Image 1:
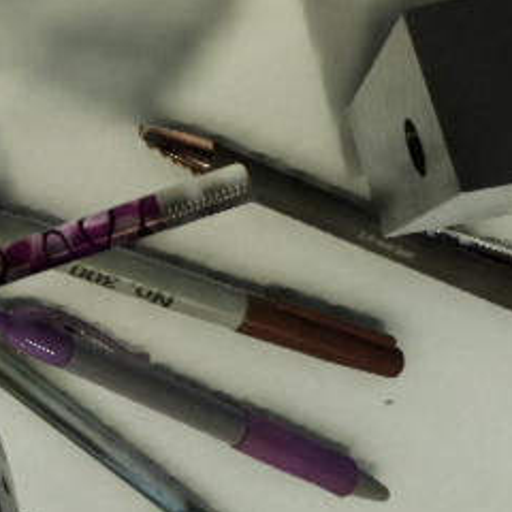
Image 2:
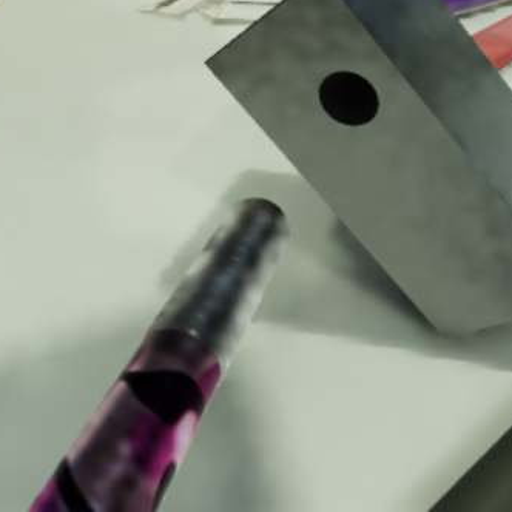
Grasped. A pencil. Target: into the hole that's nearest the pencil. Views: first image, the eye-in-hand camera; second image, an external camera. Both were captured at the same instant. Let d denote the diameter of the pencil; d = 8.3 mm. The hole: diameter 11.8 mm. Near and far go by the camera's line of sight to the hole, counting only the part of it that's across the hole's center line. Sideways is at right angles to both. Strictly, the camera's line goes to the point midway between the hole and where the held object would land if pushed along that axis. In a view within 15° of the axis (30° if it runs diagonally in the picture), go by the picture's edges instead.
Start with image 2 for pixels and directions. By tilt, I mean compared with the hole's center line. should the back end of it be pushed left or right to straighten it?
left
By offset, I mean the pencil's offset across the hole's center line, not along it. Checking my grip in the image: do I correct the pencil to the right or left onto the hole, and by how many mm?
Right, 1.6 mm
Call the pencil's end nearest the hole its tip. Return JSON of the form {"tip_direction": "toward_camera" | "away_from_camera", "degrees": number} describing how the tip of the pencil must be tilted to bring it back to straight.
{"tip_direction": "toward_camera", "degrees": 7.9}
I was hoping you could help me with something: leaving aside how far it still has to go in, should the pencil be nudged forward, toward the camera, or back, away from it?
back
